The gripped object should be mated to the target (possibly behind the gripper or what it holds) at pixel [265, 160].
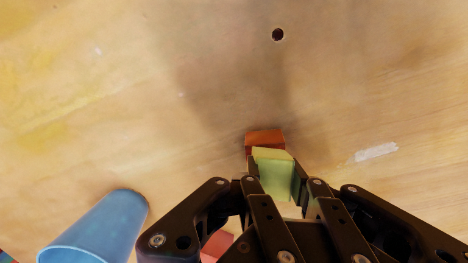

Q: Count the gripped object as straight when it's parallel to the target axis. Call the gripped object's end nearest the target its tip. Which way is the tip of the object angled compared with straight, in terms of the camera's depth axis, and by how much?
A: Away from the camera, 13°

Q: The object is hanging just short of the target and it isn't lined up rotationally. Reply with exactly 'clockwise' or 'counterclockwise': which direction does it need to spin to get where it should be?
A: counterclockwise

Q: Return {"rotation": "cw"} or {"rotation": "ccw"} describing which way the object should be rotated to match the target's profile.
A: {"rotation": "ccw"}
